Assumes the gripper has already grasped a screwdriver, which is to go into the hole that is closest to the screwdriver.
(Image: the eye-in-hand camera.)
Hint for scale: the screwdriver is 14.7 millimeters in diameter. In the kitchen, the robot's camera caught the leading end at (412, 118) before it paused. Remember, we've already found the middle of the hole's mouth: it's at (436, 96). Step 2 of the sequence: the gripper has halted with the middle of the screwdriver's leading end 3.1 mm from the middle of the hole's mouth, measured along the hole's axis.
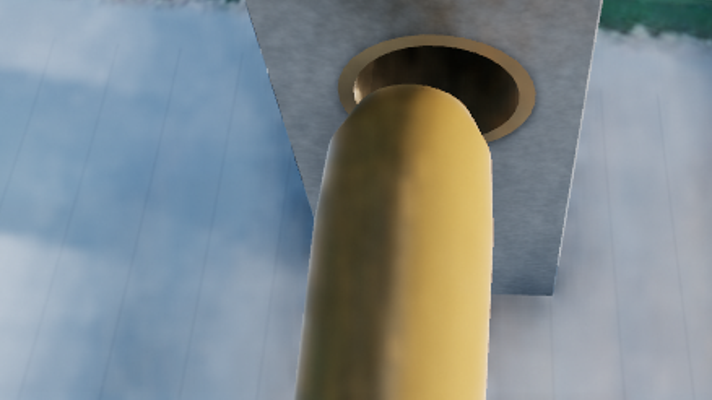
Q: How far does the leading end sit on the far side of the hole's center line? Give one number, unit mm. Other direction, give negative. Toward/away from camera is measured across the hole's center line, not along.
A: -1

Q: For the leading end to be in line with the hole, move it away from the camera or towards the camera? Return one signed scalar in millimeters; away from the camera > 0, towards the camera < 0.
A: 1

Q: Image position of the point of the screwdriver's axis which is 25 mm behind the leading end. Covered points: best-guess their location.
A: (392, 372)

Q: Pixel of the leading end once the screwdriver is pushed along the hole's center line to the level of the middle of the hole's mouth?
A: (415, 90)

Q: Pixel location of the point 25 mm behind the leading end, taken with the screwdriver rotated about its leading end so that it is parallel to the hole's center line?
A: (392, 390)

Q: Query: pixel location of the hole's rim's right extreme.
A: (519, 102)

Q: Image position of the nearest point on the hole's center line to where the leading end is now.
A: (435, 124)

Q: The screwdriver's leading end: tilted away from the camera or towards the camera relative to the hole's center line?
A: Away

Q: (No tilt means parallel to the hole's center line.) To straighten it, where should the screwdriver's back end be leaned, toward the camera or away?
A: It should be leaned away from the camera.

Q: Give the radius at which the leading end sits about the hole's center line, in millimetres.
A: 2 mm
